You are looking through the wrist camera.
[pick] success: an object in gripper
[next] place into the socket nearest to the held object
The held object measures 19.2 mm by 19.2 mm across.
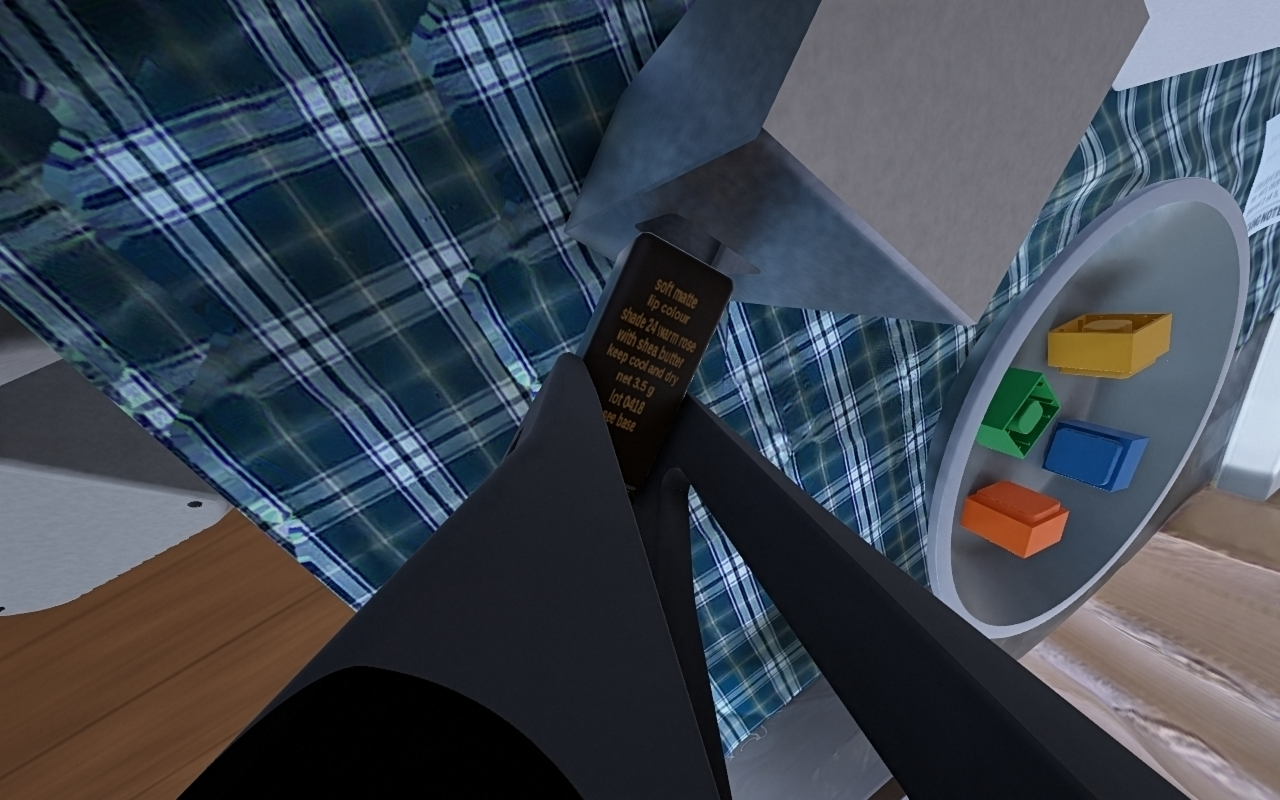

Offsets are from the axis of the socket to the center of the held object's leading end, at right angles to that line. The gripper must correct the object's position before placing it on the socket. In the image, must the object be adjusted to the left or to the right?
To the right
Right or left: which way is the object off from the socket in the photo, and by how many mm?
Left, 1.9 mm
